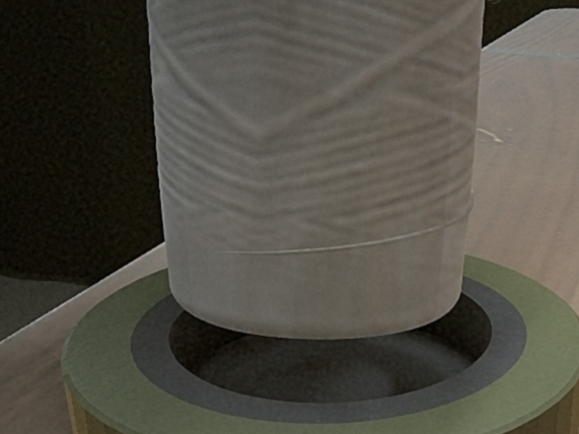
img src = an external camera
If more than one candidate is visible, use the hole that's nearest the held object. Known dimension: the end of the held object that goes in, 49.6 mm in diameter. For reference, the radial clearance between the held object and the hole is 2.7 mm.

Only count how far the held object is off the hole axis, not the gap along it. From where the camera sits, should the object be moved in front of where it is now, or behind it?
in front
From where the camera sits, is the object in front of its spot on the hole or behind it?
behind
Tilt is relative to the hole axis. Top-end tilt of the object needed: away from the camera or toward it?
The top end needs tilting 7° toward the camera.
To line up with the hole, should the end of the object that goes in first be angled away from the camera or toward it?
away
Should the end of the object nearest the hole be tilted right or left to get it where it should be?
right
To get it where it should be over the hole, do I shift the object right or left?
right
